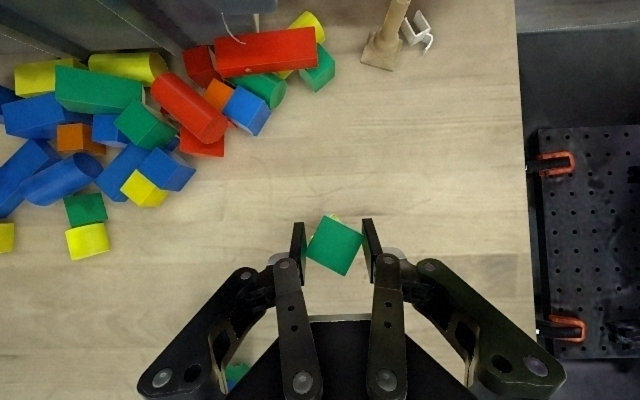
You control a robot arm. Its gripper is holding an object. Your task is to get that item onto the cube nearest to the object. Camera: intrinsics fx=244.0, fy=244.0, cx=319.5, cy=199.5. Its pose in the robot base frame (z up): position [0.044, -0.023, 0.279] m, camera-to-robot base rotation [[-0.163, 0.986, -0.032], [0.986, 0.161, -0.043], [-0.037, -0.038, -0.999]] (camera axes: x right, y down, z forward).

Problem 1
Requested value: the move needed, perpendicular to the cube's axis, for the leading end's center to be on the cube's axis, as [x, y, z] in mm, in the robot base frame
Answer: [1.3, 1.1, 0.0]
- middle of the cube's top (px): [334, 241]
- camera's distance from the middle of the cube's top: 18.9 cm
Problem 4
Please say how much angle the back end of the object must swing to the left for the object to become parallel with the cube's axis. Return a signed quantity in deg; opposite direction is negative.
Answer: 0
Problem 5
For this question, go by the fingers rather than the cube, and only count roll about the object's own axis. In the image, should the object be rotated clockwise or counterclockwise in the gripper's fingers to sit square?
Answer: counterclockwise
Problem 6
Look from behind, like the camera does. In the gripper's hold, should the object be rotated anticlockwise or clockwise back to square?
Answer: It should be rotated anticlockwise by 30 degrees.
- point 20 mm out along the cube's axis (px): [335, 245]
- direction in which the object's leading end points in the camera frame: [0.04, 0.04, 1.00]
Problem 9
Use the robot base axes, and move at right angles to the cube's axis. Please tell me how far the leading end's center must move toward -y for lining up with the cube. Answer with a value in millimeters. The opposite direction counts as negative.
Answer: -1.1
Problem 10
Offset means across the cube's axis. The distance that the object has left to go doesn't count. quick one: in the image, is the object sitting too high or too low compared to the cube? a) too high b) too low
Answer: a
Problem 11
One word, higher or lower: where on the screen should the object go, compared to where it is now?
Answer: lower
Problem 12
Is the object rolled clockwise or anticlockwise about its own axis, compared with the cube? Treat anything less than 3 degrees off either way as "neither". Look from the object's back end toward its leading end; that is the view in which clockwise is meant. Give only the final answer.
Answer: anticlockwise
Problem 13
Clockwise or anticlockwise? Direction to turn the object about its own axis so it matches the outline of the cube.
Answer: clockwise
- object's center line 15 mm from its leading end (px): [334, 242]
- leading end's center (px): [333, 240]
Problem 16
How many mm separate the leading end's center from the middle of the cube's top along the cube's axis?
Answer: Hard to tell from nearly end-on: roughly 0 to 17 mm. A look from the side would settle it.
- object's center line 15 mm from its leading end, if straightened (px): [334, 242]
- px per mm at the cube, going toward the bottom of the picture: 1.3
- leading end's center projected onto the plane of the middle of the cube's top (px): [333, 239]
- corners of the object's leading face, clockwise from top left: [325, 213], [360, 231], [342, 266], [307, 248]
